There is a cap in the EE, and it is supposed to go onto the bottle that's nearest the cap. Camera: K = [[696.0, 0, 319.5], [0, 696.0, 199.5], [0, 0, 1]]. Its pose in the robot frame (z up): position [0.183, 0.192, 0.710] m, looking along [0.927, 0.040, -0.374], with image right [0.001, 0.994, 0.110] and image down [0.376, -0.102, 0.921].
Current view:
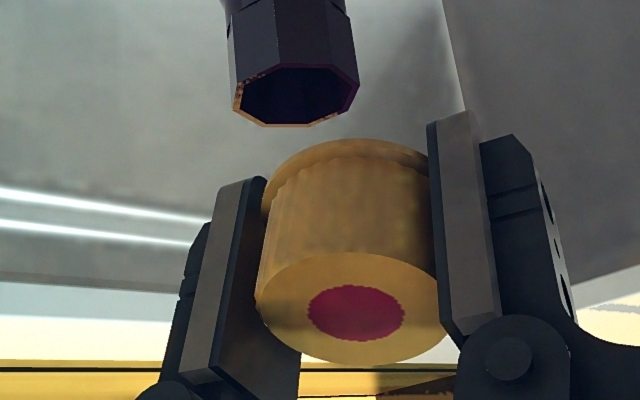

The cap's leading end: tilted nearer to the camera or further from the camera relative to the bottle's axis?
Further

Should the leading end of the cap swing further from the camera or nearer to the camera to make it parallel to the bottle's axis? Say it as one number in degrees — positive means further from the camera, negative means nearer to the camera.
-22.9

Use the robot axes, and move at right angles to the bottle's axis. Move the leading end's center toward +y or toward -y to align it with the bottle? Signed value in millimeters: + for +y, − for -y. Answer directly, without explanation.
-8

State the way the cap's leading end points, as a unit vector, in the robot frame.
[0.37, 0.18, -0.91]

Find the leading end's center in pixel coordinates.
(361, 214)

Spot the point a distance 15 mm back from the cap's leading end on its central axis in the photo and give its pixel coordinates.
(357, 287)

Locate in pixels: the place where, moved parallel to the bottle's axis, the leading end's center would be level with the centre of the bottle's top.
(338, 54)

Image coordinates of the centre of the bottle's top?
(295, 97)

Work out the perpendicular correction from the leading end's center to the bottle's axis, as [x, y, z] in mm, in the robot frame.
[13.9, -8.4, 0.0]

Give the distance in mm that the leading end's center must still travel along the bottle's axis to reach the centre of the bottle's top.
31 mm

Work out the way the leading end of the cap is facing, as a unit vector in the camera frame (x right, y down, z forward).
[0.08, -0.72, 0.69]

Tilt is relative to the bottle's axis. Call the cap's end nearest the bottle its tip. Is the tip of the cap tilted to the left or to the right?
The tip is tilted to the right.

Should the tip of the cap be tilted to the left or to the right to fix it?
The tip should be tilted to the left.

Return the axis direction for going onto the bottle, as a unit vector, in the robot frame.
[0.00, 0.00, -1.00]

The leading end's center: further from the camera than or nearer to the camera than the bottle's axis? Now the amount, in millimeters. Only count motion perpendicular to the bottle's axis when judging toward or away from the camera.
Nearer, 13 mm

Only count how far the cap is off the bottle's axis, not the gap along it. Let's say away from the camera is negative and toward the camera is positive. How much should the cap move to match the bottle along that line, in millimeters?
-13 mm
